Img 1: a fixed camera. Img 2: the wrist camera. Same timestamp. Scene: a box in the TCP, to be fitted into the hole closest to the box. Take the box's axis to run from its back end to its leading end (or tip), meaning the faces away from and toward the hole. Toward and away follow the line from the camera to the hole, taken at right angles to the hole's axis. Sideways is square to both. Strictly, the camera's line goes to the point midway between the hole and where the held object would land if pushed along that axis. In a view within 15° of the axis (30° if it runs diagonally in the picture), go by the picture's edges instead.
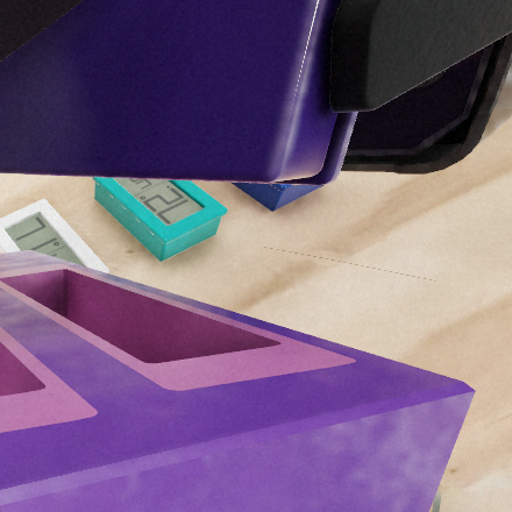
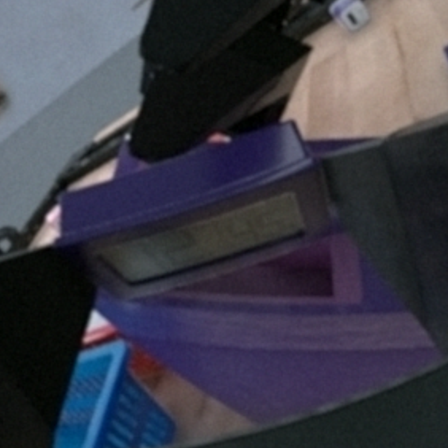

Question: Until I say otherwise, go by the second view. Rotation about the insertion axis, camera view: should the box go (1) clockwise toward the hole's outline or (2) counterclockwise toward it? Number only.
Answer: 1
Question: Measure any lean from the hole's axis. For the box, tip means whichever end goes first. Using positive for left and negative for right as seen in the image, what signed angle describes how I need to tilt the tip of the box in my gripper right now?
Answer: 4.5°
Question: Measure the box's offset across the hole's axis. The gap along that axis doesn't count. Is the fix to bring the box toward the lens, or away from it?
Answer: Away from the lens, 3 mm.
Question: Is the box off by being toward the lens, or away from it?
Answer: Toward the lens, 3 mm.
